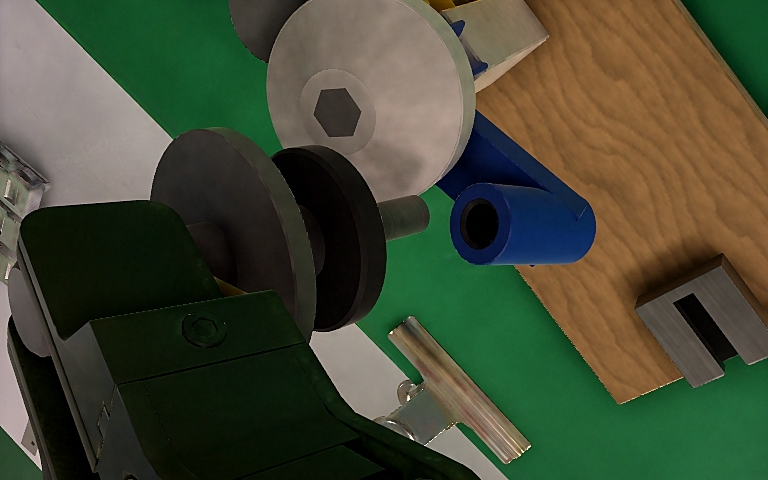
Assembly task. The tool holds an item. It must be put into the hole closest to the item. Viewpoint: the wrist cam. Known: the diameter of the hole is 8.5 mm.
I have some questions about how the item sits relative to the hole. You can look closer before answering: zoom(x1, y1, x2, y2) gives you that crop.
zoom(290, 110, 530, 350)
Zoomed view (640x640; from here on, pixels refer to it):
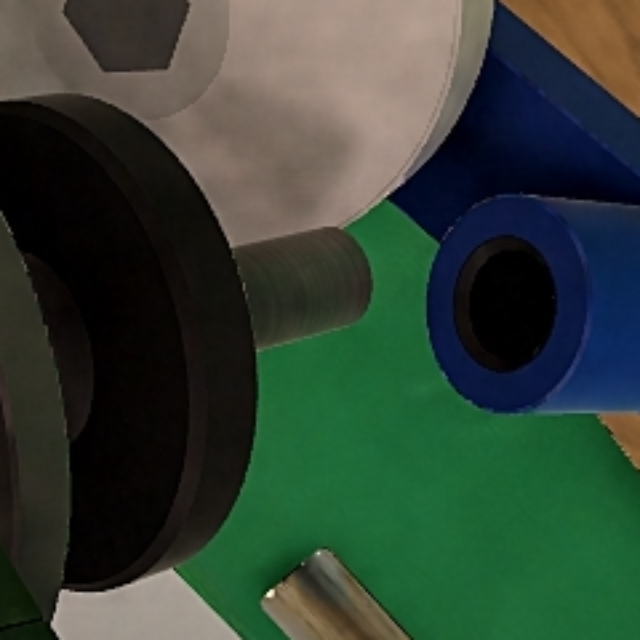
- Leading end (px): [341, 275]
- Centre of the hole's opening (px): [504, 303]
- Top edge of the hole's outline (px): [505, 245]
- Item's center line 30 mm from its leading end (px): [39, 349]
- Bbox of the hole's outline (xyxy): [461, 246, 548, 359]
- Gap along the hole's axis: 7.6 mm
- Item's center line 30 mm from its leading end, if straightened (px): [29, 267]
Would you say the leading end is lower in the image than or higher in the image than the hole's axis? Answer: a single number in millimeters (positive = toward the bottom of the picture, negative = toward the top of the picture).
-1.9
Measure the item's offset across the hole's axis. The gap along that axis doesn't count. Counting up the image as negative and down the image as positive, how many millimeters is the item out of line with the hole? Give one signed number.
-1.9 mm
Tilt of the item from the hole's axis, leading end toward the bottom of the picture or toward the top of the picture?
Up
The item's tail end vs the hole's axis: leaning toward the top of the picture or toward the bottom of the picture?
Down
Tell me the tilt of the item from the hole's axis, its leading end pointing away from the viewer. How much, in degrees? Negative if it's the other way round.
1
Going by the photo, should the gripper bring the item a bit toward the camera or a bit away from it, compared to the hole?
A bit toward the camera, 10.1 mm.
